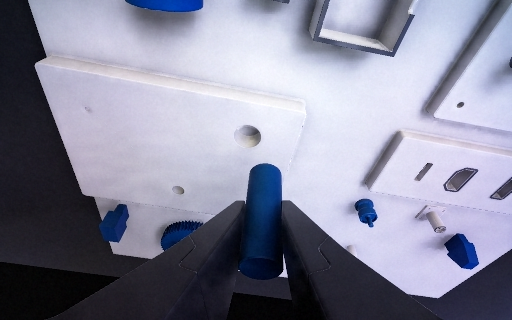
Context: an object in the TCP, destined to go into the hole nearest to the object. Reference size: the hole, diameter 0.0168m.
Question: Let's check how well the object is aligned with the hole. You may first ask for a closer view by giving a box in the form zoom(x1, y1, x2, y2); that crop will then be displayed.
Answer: zoom(160, 100, 380, 320)
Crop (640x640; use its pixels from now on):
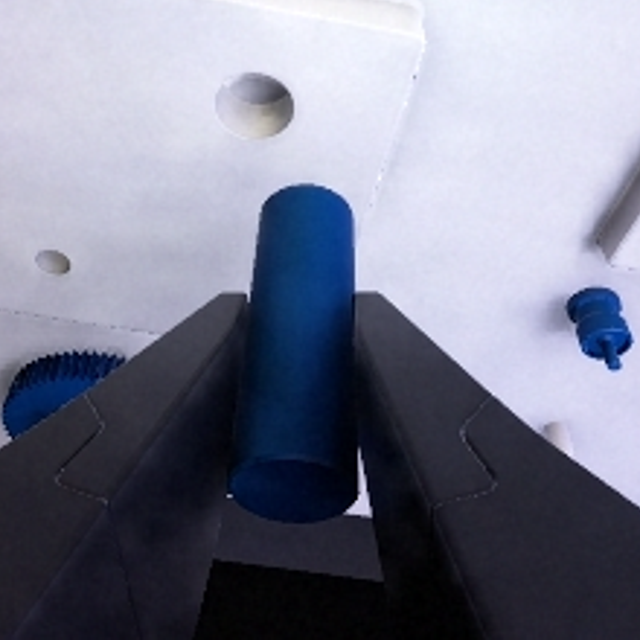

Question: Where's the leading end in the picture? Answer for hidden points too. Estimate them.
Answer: (306, 218)

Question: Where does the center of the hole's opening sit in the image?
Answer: (254, 107)

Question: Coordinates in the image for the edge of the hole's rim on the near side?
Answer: (256, 73)

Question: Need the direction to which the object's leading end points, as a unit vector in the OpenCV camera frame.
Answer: [0.06, -0.63, 0.77]

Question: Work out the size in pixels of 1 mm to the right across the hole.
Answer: 4.7

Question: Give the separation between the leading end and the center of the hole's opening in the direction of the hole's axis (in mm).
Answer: 37 mm

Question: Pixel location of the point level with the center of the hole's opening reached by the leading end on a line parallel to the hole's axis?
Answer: (310, 99)

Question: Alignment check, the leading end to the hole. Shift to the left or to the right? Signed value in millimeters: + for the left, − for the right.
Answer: 12

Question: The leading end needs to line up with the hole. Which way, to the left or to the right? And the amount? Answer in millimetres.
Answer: Left, 12 mm

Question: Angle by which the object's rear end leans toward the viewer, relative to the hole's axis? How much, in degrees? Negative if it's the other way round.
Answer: 0

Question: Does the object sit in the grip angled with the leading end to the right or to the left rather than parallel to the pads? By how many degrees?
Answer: Right, 1°

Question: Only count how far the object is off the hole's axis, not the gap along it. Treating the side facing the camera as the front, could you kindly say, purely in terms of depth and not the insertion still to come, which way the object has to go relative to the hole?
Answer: Toward the back

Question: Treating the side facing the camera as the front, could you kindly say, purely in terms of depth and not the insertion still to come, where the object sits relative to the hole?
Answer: In front of it
